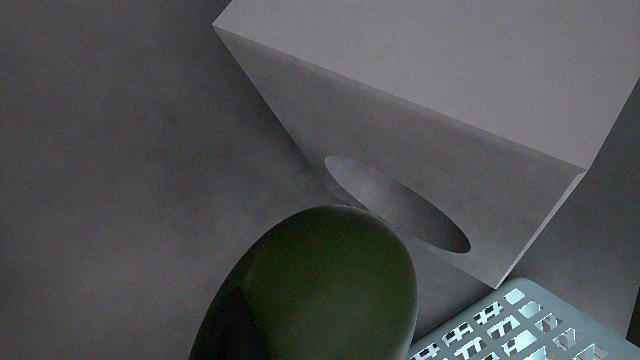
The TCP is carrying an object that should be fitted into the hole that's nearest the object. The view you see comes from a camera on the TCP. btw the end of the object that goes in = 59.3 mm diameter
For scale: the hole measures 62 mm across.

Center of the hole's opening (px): (392,205)
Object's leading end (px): (378,218)
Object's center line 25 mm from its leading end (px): (339,278)
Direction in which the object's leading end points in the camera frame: [0.56, -0.82, 0.09]
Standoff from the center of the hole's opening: 0.008 m
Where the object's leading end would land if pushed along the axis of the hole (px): (391,199)

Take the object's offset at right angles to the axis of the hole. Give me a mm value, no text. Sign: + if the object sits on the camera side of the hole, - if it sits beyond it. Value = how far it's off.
7

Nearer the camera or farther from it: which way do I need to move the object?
Farther from it.

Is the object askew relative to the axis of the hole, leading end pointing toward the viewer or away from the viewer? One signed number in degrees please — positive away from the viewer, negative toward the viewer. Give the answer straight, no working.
-5.3

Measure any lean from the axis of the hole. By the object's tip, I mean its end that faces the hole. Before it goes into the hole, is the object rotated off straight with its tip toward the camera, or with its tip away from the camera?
It's rotated with its tip toward the camera.
